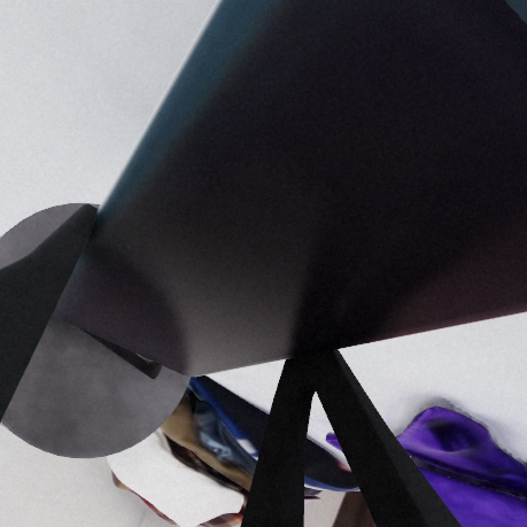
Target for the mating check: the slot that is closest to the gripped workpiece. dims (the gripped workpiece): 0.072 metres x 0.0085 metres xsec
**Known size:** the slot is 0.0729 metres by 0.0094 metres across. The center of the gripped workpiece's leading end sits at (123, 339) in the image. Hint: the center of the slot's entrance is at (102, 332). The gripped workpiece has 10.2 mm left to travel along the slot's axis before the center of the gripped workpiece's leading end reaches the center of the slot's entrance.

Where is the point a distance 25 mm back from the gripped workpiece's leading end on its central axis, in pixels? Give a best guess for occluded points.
(144, 327)

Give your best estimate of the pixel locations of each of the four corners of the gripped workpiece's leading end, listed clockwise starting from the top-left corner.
(53, 296), (192, 361), (187, 377), (46, 313)

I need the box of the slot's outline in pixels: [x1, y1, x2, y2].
[31, 275, 161, 379]

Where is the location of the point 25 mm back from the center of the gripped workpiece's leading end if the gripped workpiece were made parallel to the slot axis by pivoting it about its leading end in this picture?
(156, 339)

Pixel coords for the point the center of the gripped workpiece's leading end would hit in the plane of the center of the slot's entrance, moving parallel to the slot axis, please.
(112, 338)

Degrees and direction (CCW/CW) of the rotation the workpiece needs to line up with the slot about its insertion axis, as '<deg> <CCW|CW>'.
7 CW

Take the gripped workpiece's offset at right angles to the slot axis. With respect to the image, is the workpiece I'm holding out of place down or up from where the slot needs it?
down

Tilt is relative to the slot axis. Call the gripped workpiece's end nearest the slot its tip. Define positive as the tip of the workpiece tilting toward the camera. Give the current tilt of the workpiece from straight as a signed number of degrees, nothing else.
-11

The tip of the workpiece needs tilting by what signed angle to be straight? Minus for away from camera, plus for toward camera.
+11°

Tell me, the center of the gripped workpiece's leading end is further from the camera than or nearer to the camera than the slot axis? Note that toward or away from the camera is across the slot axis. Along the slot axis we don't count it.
further

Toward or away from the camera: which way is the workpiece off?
Away from the camera

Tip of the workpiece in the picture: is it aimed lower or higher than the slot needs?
lower
